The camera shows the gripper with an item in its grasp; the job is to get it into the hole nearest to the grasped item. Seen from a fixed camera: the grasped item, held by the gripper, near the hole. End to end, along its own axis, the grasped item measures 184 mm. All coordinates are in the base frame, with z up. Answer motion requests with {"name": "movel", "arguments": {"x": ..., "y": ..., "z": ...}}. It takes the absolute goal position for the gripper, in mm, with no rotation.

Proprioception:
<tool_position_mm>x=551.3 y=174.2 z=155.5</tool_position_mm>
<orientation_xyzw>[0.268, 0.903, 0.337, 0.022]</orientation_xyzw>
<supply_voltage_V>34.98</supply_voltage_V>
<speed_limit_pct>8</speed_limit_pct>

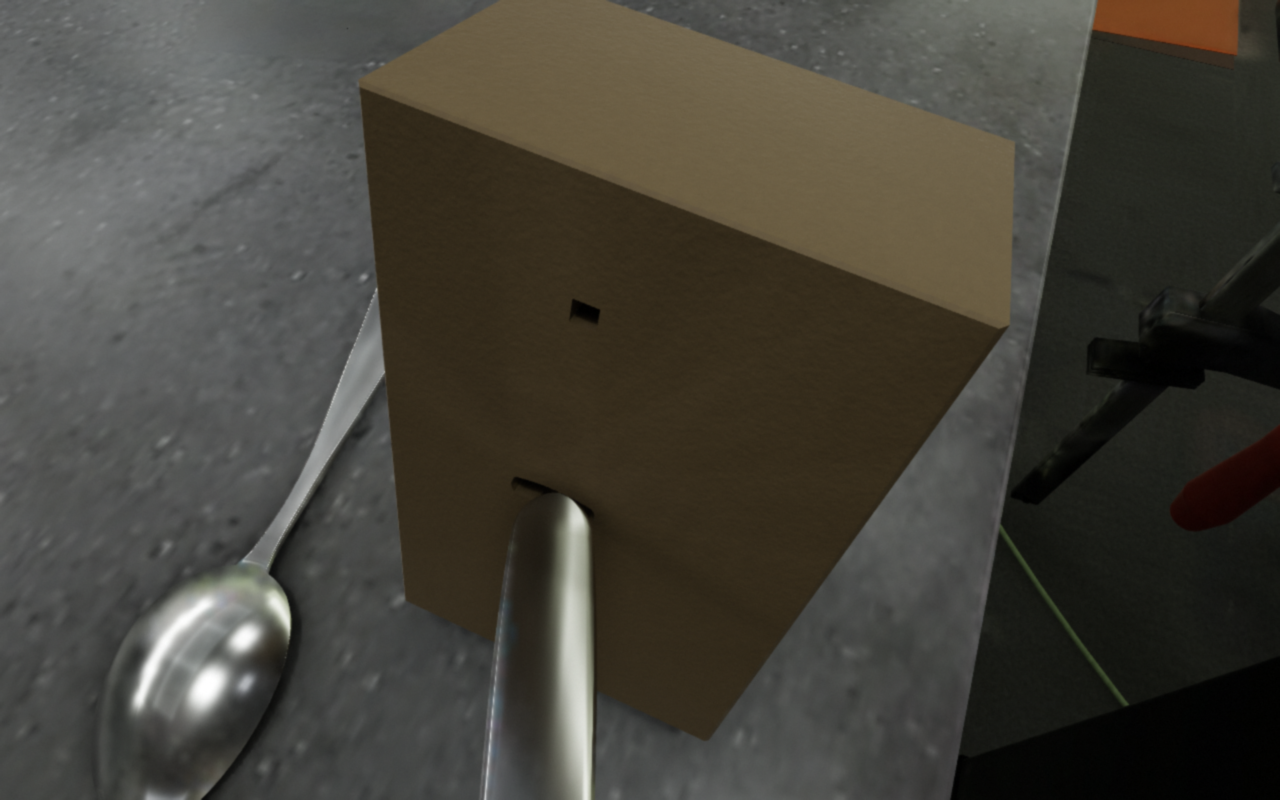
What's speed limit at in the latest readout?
8%

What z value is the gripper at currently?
155.5 mm

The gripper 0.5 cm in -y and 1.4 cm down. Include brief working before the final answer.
Now at x=551.3 y=174.2 z=155.5
Move by x=0.0 y=-5.0 z=-14.0
x: 551.3 + 0.0 = 551.3
y: 174.2 - 5.0 = 169.2
z: 155.5 - 14.0 = 141.5
Final answer: {"name": "movel", "arguments": {"x": 551.3, "y": 169.2, "z": 141.5}}
